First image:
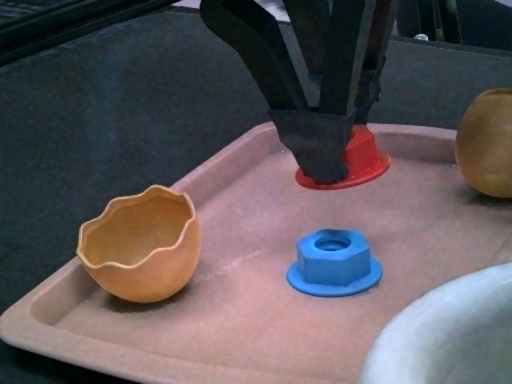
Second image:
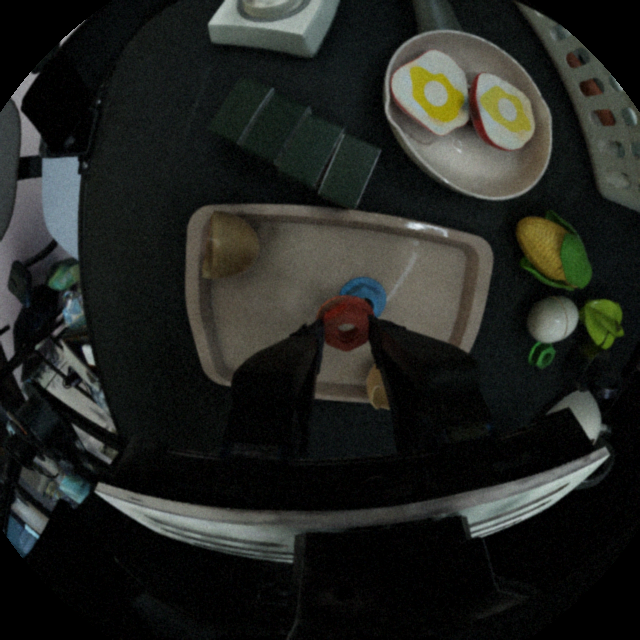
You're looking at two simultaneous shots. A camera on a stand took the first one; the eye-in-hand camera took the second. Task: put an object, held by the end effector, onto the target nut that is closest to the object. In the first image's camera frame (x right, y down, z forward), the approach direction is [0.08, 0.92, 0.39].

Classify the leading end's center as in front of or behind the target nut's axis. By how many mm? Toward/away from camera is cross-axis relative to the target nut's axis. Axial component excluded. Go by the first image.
12.2 mm behind
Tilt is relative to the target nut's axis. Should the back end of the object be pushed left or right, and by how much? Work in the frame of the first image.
Right, 7°
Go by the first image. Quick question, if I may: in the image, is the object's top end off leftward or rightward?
It is off 7° leftward.
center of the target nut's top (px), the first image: (332, 242)
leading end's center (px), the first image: (343, 171)
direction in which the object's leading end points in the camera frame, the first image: [0.20, 0.91, 0.36]
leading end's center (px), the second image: (345, 320)
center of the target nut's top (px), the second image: (364, 307)
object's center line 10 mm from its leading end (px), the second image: (346, 330)
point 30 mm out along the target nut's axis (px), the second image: (369, 328)
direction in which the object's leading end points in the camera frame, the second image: [0.02, -0.55, 0.83]
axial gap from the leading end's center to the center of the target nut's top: 21.8 mm
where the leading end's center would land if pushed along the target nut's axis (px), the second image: (344, 305)
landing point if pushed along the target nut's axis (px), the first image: (346, 227)
